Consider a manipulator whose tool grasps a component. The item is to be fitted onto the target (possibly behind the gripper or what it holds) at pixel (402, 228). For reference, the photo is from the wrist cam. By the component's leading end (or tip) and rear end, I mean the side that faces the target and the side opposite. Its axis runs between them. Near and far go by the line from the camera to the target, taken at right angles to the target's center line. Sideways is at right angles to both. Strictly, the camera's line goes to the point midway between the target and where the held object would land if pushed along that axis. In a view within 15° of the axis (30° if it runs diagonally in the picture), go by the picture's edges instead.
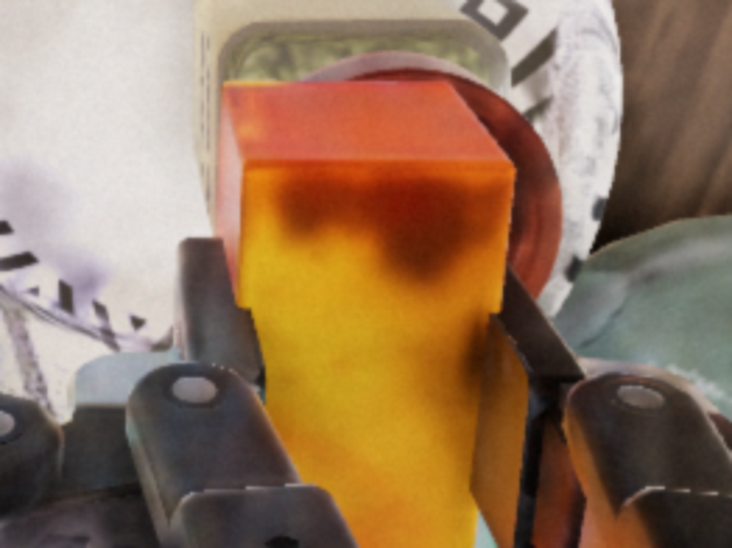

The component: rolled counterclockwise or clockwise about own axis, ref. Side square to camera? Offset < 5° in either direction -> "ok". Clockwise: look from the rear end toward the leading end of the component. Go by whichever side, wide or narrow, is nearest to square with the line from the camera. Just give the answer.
Clockwise
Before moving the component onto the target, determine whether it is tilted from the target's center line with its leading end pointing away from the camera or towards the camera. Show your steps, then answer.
If it were straight, the component would be seen about 23° from end-on
It's seen about 28° from end-on
Its rear end leans 28 - 23 = 5° away from the camera, so its leading end points towards the camera
Answer: Towards
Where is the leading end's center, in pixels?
(322, 296)
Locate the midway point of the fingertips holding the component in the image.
(330, 304)
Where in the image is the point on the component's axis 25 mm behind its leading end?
(355, 396)
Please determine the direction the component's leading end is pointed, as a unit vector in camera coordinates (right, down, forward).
[-0.01, -0.32, 0.95]
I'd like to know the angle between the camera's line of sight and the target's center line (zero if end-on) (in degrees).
22°
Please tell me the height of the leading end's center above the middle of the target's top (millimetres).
8.2 mm
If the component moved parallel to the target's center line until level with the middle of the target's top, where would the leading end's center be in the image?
(313, 274)
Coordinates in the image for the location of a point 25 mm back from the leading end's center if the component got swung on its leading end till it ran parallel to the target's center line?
(354, 377)
